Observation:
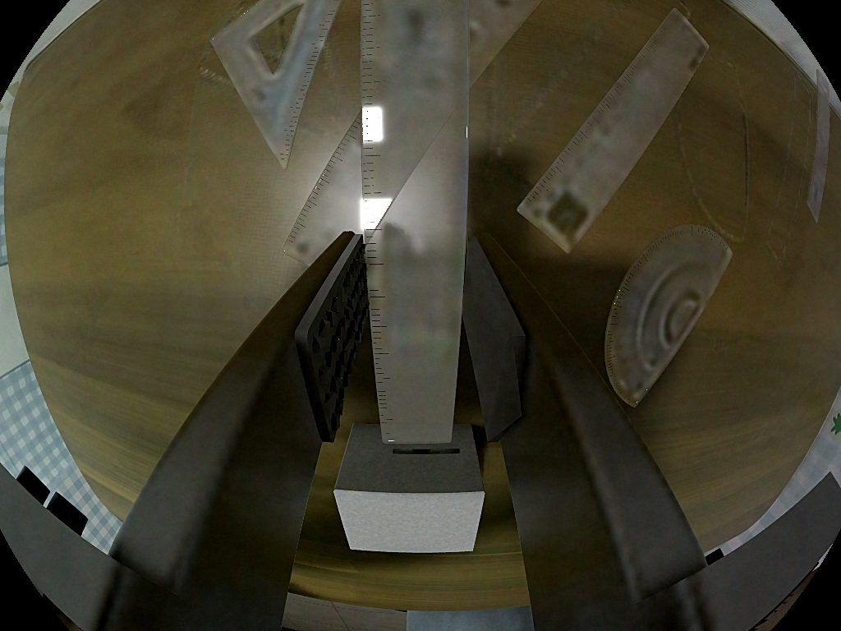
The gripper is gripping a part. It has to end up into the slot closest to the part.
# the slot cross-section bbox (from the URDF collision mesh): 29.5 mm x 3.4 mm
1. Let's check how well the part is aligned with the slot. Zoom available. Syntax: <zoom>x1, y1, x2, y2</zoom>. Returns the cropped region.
<zoom>210, 160, 570, 520</zoom>
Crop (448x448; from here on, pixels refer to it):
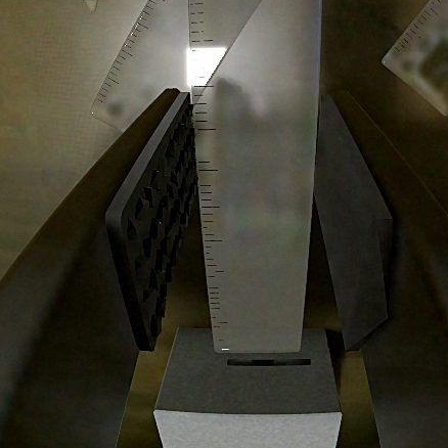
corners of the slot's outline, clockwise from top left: (227, 359), (310, 358), (311, 365), (226, 365)
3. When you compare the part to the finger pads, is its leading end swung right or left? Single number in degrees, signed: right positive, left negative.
+1
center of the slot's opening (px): (269, 362)
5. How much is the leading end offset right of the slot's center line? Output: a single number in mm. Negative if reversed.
-4.2
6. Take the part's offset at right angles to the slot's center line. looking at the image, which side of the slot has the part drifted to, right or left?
left
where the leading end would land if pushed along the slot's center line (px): (257, 373)
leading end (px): (256, 352)
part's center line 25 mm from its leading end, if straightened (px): (255, 289)
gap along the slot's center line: 9.8 mm
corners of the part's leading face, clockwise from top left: (216, 349), (297, 350), (297, 354), (216, 353)
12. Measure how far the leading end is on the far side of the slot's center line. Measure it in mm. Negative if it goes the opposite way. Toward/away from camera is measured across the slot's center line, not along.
-5.5
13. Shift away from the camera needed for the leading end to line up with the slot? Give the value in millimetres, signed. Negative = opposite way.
+5.5
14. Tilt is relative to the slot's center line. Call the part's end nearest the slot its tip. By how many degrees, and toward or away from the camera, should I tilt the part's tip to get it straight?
9 degrees, toward the camera.
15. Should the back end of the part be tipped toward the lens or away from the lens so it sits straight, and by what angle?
Away from the lens, 9°
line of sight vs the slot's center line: 47°
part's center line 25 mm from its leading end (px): (256, 296)
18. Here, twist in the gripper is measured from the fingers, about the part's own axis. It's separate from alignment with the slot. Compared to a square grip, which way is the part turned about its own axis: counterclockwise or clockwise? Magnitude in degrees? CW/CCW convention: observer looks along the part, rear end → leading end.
1° clockwise
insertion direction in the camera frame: [0.00, 0.95, 0.32]
